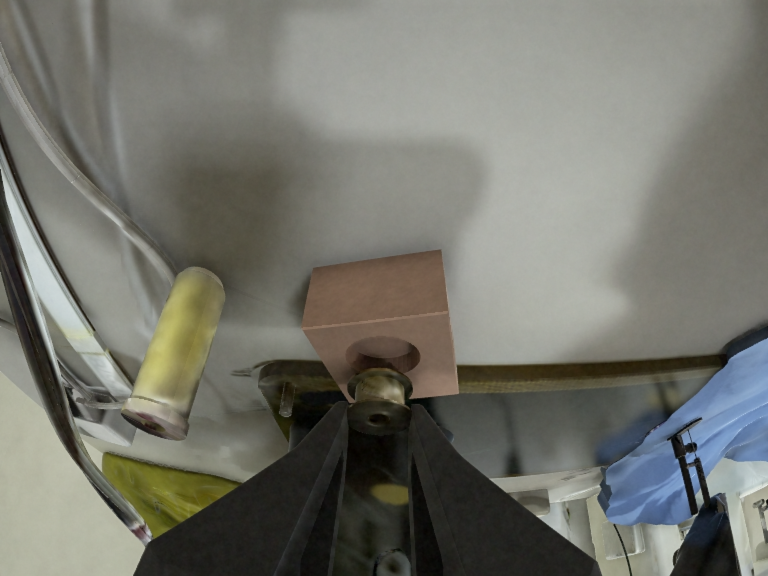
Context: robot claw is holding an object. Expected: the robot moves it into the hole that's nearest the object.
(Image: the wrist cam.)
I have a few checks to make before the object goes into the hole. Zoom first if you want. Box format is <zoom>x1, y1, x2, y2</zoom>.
<zoom>310, 300, 450, 440</zoom>
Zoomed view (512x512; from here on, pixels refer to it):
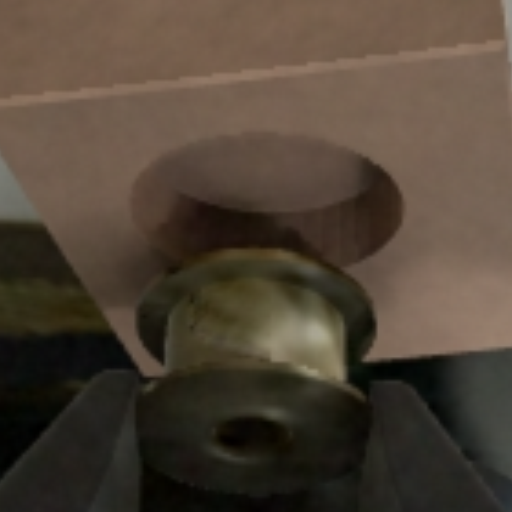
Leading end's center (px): (256, 321)
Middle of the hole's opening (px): (266, 212)
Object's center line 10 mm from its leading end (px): (252, 421)
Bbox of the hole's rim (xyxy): [129, 132, 404, 279]
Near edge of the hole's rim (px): (268, 132)
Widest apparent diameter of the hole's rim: 275 px
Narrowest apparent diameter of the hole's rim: 146 px
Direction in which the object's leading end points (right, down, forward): [0.02, -0.65, 0.76]
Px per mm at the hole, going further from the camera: 6.5
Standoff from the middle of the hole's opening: 5.3 mm
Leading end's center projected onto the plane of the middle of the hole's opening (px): (258, 267)

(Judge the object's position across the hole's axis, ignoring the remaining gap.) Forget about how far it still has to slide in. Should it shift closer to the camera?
Yes

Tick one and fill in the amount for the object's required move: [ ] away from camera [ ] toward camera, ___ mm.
Toward camera, 9.2 mm

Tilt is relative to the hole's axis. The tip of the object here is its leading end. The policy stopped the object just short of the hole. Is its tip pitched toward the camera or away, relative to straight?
Its tip is pitched away from the camera.

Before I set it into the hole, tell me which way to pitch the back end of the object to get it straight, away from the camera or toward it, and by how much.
Away from the camera by 7.3°

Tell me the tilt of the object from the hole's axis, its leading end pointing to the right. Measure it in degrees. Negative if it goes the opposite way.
+0.3
